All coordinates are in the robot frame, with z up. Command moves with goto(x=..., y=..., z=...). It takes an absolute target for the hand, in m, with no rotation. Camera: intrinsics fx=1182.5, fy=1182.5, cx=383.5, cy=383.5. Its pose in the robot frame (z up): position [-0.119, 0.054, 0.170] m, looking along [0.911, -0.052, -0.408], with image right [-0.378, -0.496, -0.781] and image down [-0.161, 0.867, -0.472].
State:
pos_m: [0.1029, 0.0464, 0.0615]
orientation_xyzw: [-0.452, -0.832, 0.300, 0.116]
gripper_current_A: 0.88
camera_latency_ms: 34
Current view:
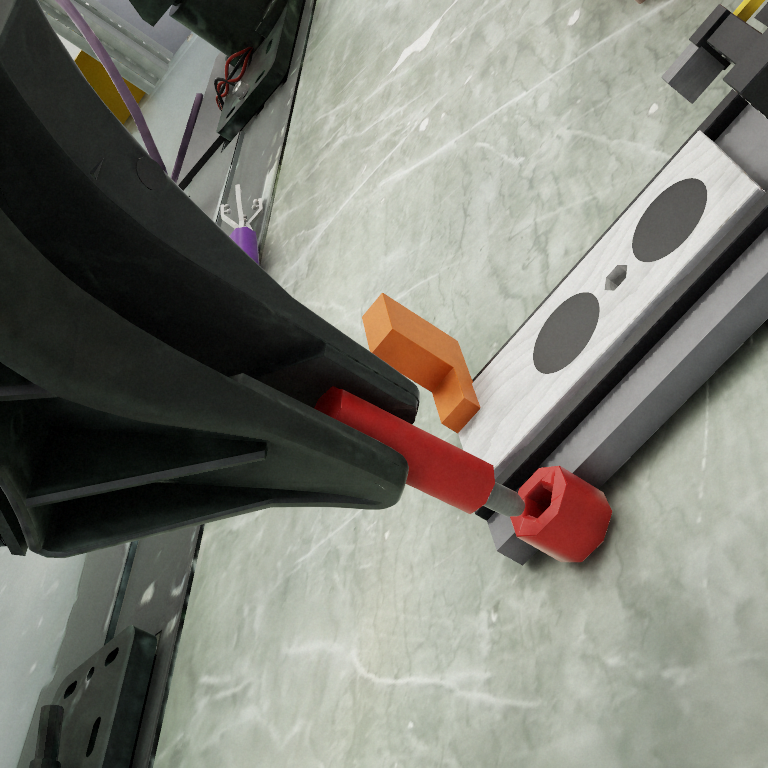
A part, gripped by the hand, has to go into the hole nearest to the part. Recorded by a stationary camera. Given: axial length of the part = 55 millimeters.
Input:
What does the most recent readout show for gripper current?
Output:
0.88 A
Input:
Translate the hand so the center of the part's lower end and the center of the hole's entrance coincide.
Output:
goto(x=0.1065, y=0.0427, z=0.0562)
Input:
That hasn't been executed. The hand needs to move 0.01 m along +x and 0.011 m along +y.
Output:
goto(x=0.1129, y=0.0574, z=0.0615)
